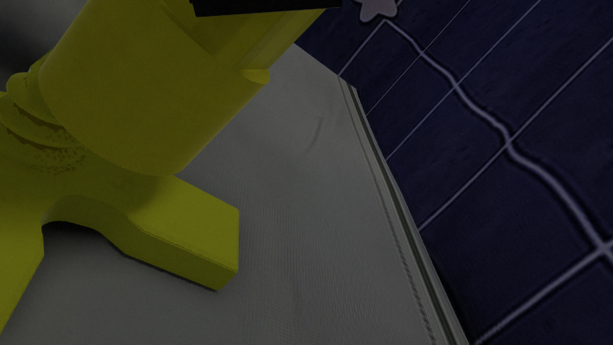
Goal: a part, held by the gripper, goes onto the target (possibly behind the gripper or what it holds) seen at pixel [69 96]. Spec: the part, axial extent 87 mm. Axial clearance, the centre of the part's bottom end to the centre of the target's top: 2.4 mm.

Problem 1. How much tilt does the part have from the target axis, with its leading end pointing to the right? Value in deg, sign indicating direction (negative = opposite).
-6.0

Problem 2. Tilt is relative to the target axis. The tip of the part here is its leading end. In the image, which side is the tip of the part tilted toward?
Left
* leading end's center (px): (122, 115)
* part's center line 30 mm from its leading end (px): (194, 31)
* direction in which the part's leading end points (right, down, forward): [-0.71, 0.62, 0.32]
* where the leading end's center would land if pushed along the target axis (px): (118, 122)
